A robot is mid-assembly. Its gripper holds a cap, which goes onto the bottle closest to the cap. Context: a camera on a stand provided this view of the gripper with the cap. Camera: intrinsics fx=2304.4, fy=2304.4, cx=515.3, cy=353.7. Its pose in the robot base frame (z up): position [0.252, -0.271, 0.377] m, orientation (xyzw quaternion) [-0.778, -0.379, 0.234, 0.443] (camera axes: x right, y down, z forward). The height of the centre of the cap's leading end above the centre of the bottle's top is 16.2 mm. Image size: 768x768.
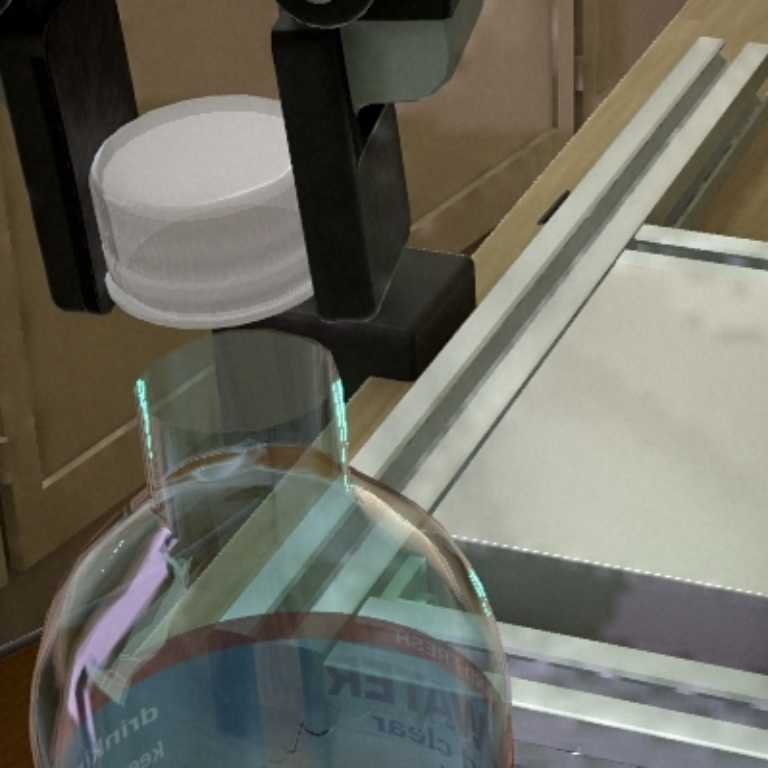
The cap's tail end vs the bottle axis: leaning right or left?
left
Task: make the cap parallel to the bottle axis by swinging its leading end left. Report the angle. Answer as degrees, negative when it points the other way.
5
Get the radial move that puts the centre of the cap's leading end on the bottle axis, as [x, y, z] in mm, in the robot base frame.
[-0.2, -0.1, 0.0]
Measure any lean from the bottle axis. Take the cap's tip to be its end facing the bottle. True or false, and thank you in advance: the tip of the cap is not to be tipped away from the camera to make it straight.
True
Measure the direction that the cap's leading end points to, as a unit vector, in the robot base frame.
[-0.03, 0.11, -0.99]
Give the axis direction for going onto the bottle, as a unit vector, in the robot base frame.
[0.00, 0.00, -1.00]
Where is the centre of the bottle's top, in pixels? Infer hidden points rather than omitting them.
(237, 379)
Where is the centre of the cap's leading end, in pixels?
(226, 259)
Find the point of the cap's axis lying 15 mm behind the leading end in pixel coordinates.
(204, 148)
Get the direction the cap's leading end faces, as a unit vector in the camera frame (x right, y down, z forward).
[0.10, 0.81, 0.58]
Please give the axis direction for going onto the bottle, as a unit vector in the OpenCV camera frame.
[0.03, 0.87, 0.50]
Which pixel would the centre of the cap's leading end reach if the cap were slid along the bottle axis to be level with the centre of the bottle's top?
(239, 379)
